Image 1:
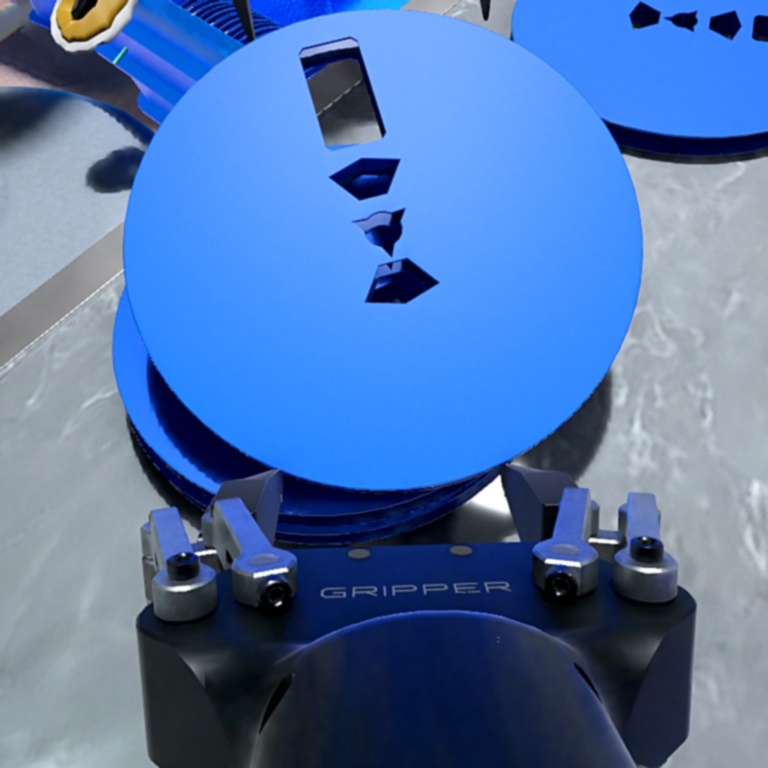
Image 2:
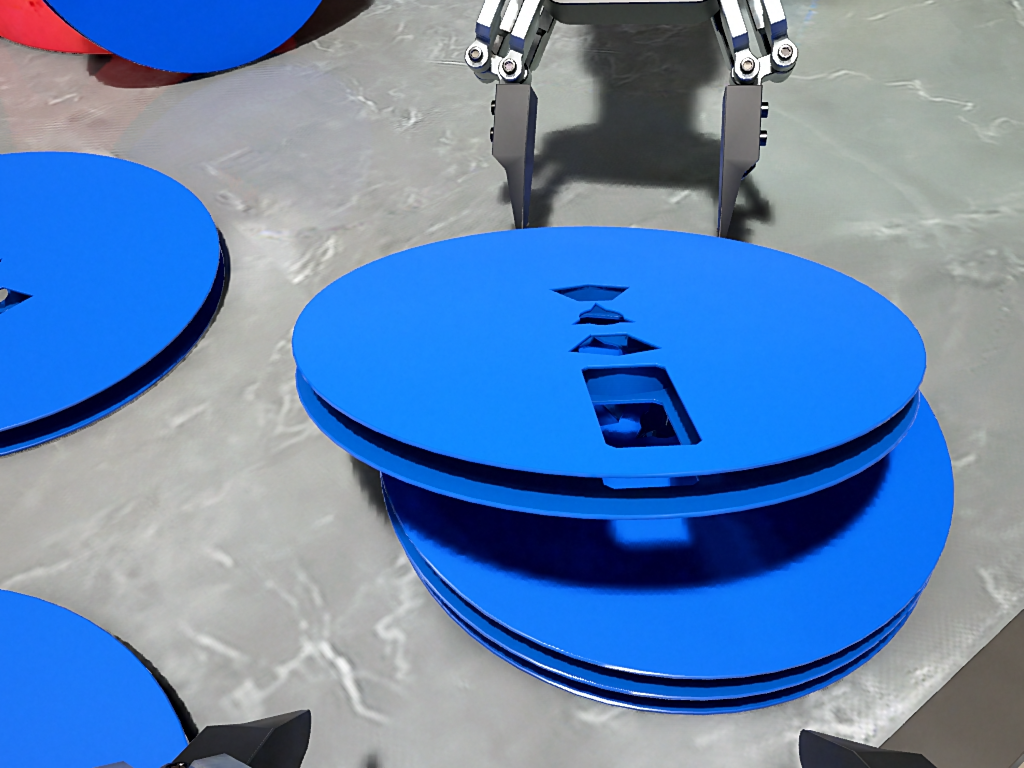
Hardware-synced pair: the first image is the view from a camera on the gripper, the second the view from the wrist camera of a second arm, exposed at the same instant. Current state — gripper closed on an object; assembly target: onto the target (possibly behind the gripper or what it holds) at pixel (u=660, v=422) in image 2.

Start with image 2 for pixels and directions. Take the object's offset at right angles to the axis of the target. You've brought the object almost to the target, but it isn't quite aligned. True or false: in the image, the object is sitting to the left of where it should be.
True
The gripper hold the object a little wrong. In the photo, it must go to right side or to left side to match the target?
Right side
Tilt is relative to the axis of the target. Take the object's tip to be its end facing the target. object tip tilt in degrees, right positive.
4.7
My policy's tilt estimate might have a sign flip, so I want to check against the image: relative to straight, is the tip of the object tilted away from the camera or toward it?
The tip is tilted toward the camera.
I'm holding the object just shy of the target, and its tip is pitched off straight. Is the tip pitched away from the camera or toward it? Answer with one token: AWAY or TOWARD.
TOWARD
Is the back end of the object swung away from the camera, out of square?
Yes
